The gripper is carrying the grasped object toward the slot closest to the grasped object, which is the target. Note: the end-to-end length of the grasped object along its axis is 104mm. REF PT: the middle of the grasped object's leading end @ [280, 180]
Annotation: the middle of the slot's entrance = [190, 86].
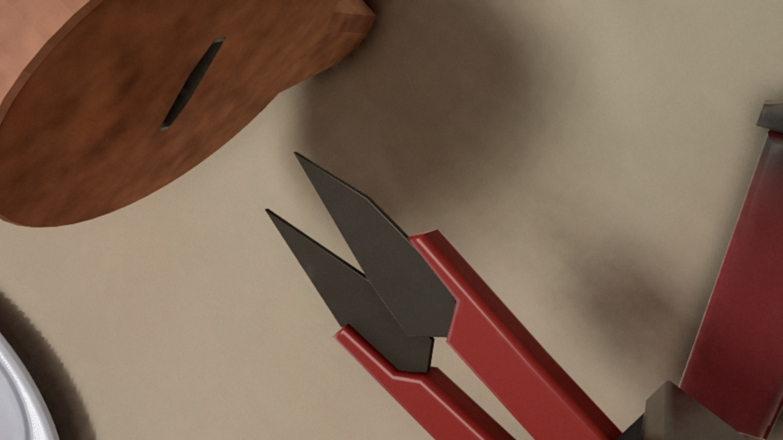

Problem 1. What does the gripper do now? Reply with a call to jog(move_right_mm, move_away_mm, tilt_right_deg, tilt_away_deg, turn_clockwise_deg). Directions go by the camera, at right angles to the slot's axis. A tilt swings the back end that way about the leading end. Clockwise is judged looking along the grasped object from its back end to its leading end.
jog(-0.2, 6.3, 0, 14, 0)
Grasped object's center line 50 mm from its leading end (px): [504, 419]
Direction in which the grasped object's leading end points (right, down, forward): [-0.69, -0.71, 0.16]
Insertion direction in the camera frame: [-0.68, -0.73, -0.07]
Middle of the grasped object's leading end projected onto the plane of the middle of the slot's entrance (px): [179, 73]
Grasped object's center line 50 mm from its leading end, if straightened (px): [498, 413]
